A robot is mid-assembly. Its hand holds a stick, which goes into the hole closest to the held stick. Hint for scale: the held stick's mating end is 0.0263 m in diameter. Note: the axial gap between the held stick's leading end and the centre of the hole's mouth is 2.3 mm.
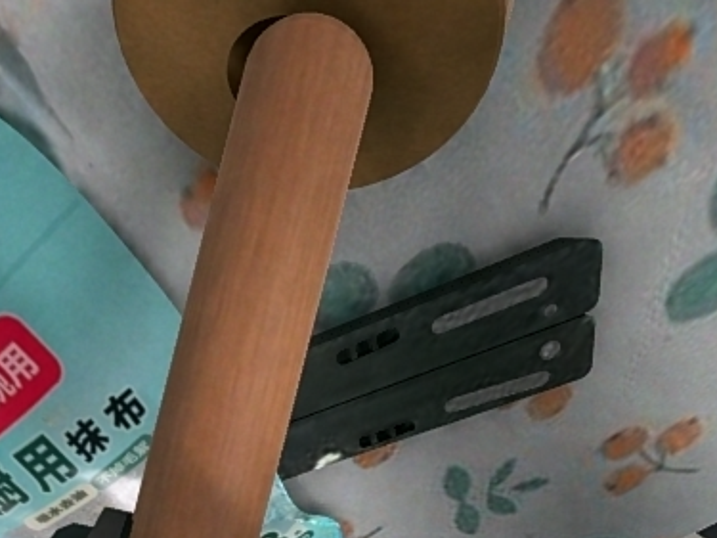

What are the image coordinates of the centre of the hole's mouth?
(291, 84)

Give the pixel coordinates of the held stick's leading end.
(309, 74)

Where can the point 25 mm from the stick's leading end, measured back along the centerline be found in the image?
(279, 196)

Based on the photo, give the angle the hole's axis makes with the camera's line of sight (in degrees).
52

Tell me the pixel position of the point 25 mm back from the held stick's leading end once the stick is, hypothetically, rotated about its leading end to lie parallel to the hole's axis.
(280, 200)

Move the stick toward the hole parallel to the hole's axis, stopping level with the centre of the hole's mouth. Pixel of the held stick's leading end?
(312, 61)

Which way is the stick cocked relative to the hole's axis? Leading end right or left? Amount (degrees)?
1 deg right

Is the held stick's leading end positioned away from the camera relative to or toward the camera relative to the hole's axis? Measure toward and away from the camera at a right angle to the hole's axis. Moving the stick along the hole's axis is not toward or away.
Toward

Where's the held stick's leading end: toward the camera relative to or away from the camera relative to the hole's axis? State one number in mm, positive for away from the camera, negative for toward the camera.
-6

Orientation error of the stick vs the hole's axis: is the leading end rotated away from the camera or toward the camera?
Away

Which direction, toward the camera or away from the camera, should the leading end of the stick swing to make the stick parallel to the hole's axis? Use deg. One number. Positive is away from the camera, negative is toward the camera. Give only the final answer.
-3
